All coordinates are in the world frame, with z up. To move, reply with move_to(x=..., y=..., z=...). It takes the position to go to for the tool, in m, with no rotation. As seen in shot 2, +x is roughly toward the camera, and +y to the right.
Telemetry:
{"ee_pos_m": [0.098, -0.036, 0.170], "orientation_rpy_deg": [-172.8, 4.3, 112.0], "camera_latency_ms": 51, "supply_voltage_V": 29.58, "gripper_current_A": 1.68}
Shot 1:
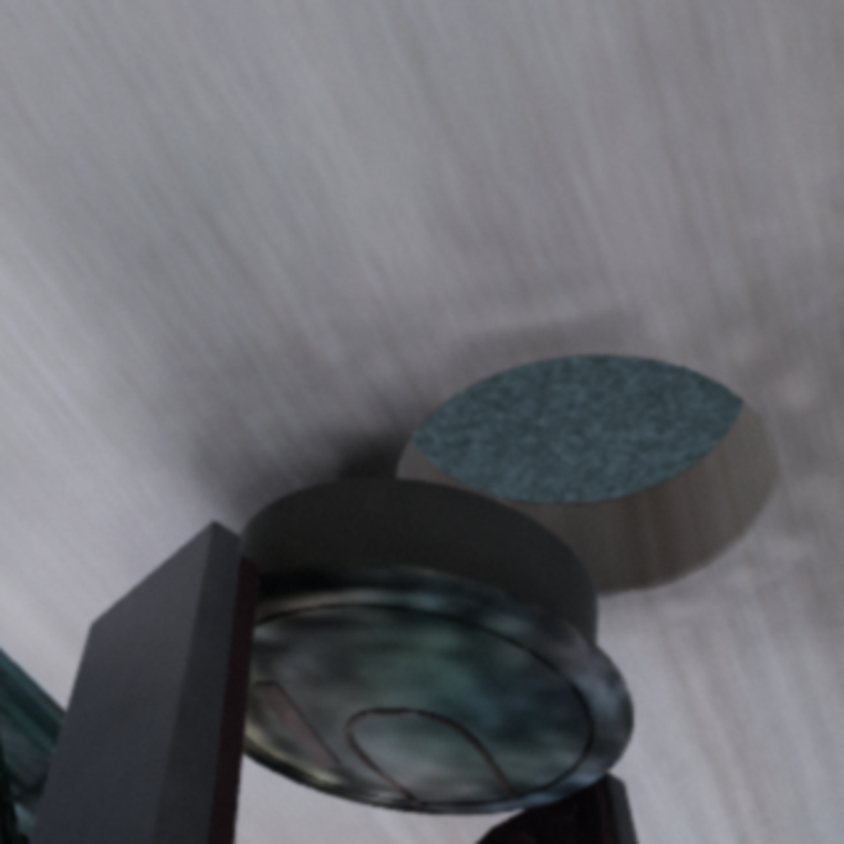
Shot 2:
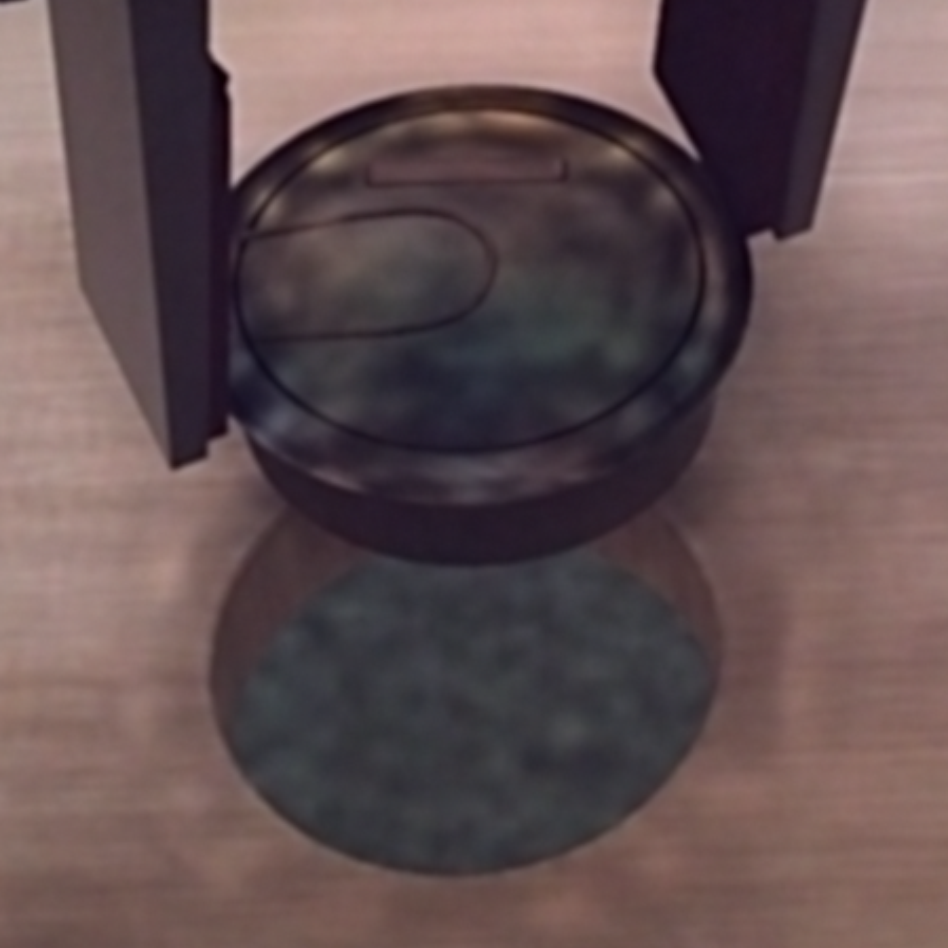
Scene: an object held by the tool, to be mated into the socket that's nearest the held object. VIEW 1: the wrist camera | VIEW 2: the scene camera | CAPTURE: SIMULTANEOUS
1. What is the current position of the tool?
[0.098, -0.036, 0.170]
